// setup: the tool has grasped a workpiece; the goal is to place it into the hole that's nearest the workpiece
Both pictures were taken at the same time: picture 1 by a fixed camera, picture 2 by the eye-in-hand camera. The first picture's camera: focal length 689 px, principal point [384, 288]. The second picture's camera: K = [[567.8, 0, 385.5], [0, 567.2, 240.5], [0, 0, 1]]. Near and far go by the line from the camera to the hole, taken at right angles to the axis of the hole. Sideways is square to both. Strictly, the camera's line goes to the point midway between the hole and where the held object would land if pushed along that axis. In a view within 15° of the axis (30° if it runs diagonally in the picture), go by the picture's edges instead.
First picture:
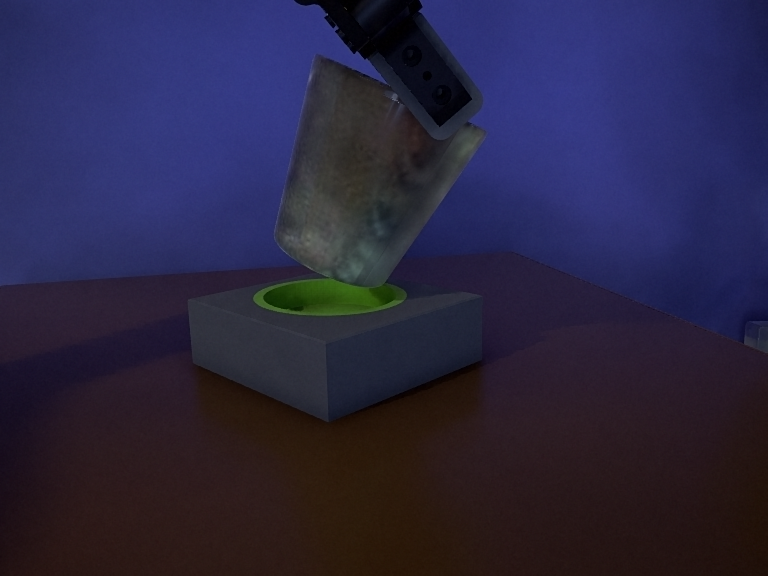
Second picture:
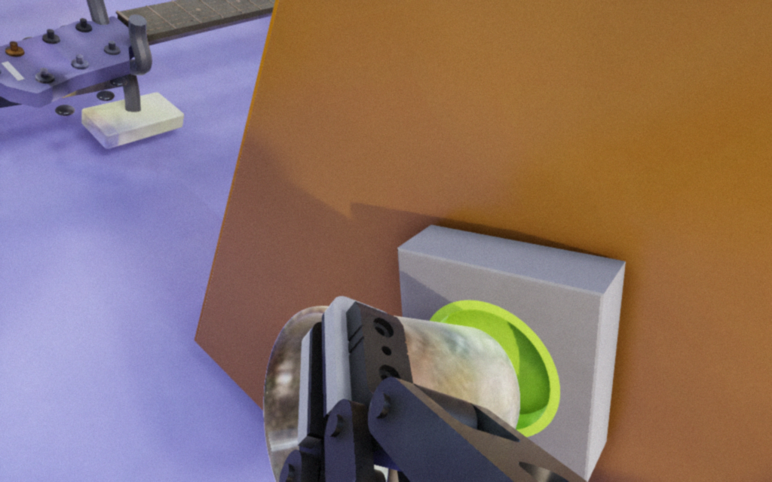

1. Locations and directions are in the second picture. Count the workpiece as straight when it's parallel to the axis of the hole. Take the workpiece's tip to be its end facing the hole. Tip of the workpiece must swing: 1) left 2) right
1
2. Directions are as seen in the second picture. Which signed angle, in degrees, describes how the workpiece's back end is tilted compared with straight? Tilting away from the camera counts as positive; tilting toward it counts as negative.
-10.2°
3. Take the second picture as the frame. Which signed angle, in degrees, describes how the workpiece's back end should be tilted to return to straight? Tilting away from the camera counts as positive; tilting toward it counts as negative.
+10.2°
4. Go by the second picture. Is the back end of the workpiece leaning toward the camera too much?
Yes
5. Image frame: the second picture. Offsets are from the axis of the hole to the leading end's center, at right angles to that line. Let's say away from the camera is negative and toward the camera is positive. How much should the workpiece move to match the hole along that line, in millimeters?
-1.1 mm
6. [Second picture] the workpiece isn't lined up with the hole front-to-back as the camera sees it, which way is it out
forward, toward the camera
